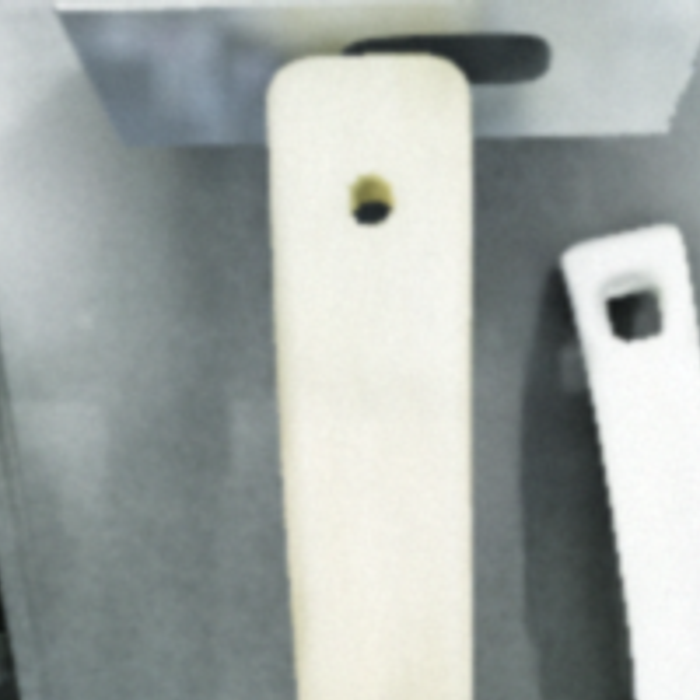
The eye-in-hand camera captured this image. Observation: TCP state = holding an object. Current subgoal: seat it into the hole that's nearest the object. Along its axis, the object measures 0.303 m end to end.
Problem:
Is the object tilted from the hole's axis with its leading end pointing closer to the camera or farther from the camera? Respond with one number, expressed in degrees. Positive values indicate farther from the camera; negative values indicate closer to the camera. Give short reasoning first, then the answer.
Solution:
Leading end at (368, 71)
50 mm back along its center line: (382, 462)
If it were straight, that would be at (381, 451)
The difference has a component of 13.5 px farther from the camera
At about 2.79 px/mm, that's 13.5 / 2.79 = 4.8 mm
Its back end leans asin(4.8 / 50) = 6° that way, so its leading end points closer to the camera
So: -6

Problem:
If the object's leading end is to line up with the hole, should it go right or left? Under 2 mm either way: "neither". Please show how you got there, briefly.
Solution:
Leading end at (368, 71), hole at (445, 60)
Gap along the axis ≈ 2.0 mm
Pushed straight in, it lands at (367, 56)
Its miss has a component of 78.2 px left
Scale that way ≈ 7.65 px/mm
Offset = 78.2 / 7.65 = 10.2 mm
So: Right

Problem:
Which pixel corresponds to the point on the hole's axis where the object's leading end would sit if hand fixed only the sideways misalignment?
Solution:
(446, 75)

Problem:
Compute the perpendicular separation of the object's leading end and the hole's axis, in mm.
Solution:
10.3 mm
